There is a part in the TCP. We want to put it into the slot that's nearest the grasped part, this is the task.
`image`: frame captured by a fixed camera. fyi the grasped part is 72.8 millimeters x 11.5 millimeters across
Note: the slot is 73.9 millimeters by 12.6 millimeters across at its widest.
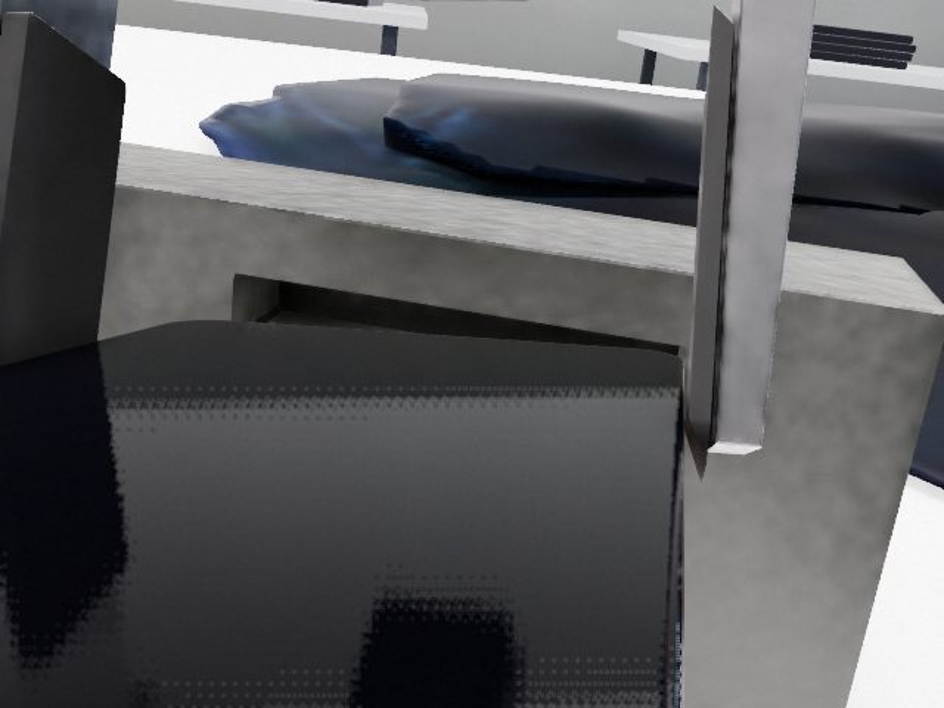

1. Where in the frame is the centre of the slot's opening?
(449, 346)
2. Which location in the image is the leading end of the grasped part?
(423, 373)
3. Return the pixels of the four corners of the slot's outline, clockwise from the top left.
(233, 272), (687, 347), (673, 422), (230, 345)
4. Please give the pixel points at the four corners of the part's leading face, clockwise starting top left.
(205, 318), (662, 349), (656, 431), (204, 394)
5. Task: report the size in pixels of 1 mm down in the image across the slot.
6.0
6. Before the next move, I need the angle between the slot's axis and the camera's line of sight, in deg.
20.4°
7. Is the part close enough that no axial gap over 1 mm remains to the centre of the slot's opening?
No
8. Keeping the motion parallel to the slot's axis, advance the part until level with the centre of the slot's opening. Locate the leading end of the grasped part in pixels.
(451, 334)
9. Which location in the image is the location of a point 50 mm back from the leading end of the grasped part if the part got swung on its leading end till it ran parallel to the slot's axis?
(314, 528)
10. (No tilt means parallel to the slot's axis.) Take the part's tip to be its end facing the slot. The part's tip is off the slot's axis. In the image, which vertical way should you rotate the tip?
Up
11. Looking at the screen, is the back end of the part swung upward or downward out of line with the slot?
upward
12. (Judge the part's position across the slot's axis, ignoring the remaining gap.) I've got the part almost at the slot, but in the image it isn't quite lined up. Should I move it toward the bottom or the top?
bottom
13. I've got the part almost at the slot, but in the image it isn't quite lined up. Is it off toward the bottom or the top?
top
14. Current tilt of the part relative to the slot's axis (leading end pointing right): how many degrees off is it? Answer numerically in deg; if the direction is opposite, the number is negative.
+0.7
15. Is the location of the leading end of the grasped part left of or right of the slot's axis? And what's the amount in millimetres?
Right, 0.2 mm
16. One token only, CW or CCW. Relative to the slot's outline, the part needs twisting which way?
CW
